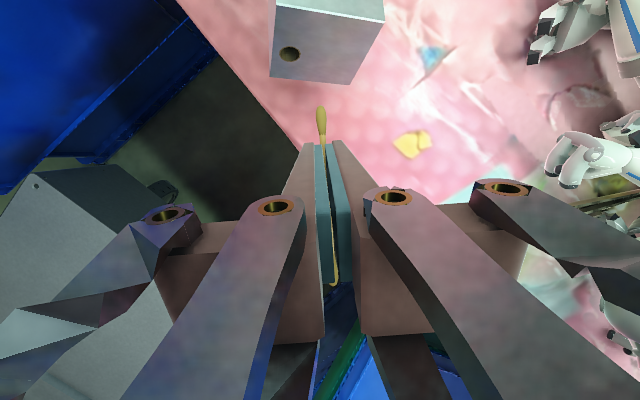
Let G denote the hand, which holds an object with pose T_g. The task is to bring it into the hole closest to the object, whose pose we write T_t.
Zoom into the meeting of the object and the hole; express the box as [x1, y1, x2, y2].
[220, 10, 380, 170]
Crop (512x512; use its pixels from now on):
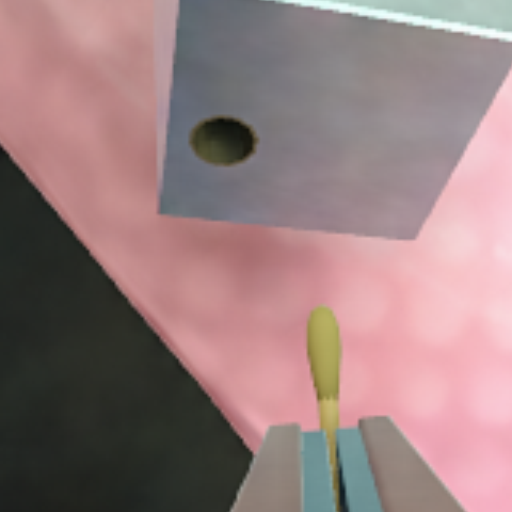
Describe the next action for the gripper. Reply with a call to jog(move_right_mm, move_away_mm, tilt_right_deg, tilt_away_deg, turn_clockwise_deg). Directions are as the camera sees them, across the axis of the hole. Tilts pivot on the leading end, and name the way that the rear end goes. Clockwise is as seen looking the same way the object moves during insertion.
jog(-12.2, -3.9, -1, -7, 0)
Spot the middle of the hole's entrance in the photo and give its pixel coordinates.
(223, 141)
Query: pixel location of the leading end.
(321, 306)
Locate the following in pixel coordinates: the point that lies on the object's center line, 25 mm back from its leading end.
(334, 485)
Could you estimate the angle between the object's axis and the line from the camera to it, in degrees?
66.3°
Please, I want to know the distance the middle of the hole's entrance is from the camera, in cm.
13.4 cm
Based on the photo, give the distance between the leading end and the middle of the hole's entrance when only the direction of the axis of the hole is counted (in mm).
23.3 mm
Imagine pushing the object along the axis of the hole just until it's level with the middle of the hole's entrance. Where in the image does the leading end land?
(311, 158)
